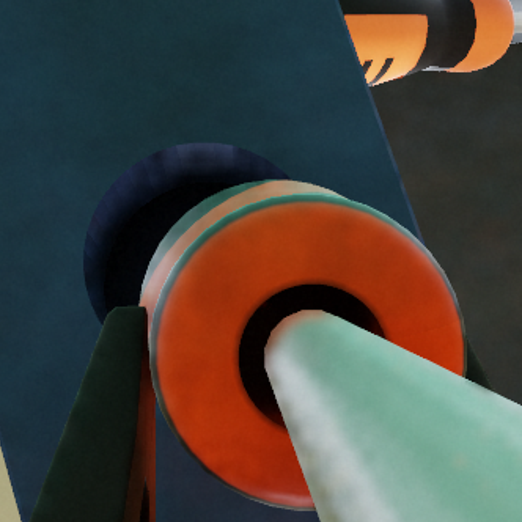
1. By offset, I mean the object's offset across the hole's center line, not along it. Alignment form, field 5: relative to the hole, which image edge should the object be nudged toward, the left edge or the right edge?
Left edge
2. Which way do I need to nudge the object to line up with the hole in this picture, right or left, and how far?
Left, 8.9 mm
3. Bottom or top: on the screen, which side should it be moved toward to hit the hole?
top
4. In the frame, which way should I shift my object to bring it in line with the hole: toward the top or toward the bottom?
top
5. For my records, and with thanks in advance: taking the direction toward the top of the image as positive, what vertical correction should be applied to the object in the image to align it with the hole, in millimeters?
+7.1 mm
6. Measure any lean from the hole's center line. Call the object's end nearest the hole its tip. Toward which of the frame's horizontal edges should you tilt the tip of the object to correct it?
Toward the bottom edge
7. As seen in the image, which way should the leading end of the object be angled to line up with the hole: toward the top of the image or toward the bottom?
bottom
